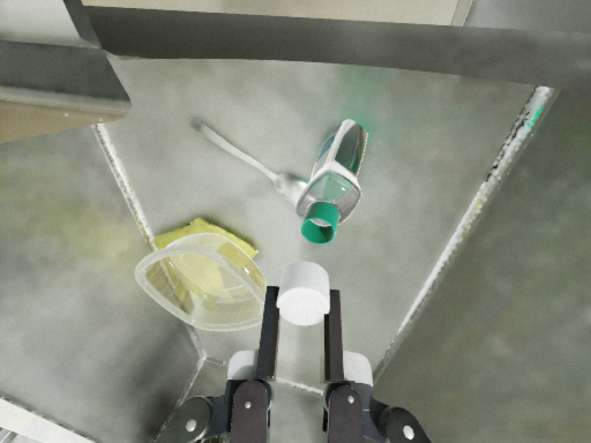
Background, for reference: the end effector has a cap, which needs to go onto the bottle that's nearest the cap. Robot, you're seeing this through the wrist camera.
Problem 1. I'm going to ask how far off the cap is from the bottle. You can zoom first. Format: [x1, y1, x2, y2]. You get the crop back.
[230, 180, 370, 320]
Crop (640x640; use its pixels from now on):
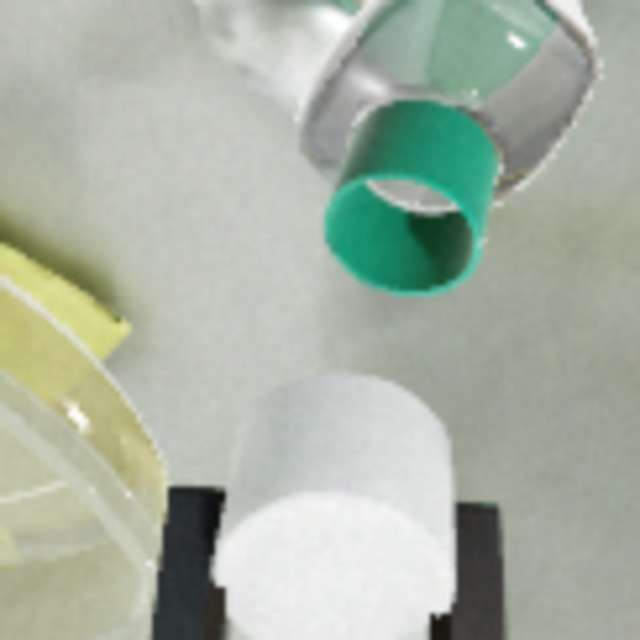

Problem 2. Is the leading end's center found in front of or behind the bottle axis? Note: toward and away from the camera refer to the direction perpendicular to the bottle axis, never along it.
Behind

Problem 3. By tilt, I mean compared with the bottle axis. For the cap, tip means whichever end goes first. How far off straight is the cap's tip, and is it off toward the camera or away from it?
12°, away from the camera

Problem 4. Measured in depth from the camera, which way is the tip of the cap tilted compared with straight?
Away from the camera

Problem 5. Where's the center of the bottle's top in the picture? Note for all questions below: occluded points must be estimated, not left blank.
(401, 237)

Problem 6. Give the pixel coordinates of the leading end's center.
(342, 457)

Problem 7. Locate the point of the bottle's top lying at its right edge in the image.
(480, 260)

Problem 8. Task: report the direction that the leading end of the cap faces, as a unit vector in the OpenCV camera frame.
[0.09, -0.49, 0.87]

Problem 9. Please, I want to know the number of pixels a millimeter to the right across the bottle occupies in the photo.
8.0

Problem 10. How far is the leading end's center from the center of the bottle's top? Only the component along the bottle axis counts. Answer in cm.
3.14 cm

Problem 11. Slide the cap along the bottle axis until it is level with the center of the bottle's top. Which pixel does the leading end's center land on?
(396, 262)

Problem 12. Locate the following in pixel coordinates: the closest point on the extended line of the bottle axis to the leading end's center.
(346, 432)

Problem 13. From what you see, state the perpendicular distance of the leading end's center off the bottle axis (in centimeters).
0.44 cm
